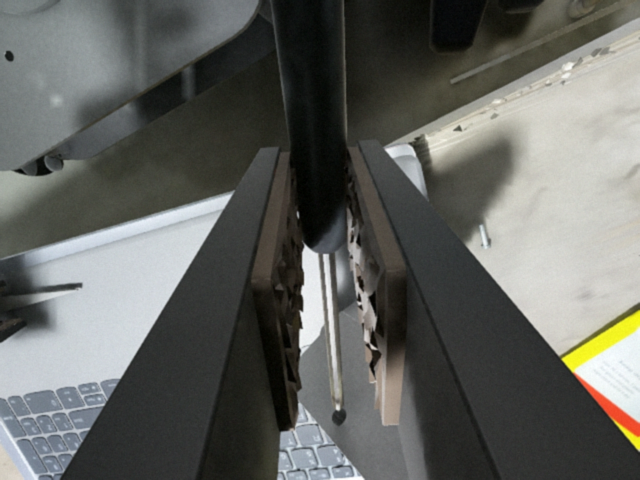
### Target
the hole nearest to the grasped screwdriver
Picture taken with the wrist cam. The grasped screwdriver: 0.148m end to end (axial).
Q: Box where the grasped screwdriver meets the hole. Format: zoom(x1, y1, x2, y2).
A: zoom(260, 330, 360, 430)
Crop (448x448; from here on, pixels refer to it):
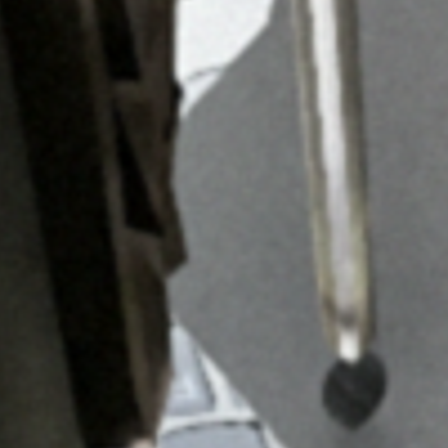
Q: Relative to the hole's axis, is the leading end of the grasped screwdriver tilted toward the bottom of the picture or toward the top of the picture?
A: Down
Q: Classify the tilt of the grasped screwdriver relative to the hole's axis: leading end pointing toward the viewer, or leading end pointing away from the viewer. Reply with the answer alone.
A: Away
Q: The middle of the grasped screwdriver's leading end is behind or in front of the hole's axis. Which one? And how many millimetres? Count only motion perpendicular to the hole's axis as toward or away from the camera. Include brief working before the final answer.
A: Leading end at (352,364), hole at (354,389)
Gap along the axis ≈ 0.2 mm
Pushed straight in, it lands at (353,365)
Its miss has a component of 15.1 px away from the viewer
Scale that way ≈ 10.47 px/mm
Offset = 15.1 / 10.47 = 1.4 mm
Answer: 1.4 mm behind
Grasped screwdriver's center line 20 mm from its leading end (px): (340,212)
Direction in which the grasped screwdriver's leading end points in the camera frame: [0.07, 0.81, 0.59]
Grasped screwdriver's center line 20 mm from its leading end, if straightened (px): (216,236)
